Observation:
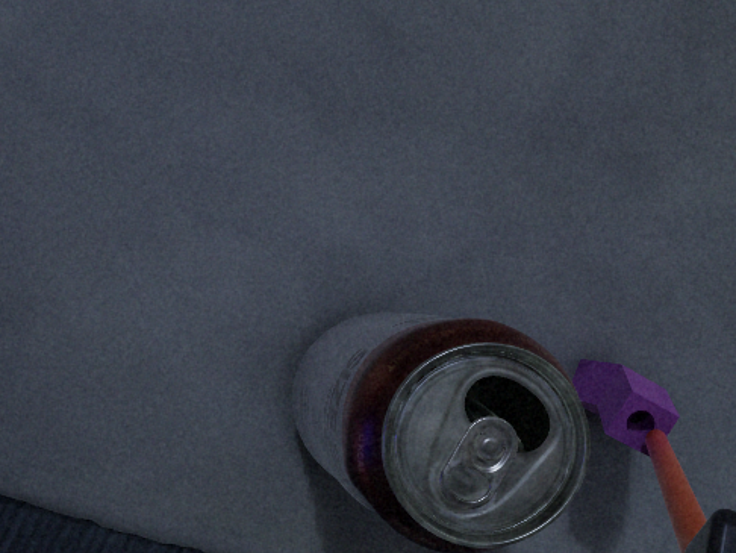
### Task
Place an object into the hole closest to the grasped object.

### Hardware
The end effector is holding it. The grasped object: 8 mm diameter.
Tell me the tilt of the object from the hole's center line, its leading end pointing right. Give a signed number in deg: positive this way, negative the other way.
0
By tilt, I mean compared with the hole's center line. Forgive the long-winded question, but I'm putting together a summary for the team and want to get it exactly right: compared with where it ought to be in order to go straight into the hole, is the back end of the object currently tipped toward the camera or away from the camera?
Toward
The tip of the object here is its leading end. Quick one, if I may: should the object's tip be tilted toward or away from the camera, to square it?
Toward
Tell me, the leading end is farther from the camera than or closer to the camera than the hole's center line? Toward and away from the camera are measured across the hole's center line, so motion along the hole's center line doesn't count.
farther
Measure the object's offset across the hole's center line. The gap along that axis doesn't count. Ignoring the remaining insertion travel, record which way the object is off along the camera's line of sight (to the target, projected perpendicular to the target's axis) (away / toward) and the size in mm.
Away, 6.5 mm
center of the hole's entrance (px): (640, 424)
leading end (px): (656, 439)
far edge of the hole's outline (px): (645, 436)
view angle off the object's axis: 11°
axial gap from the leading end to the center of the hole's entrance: 0.37 cm
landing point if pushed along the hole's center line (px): (654, 436)
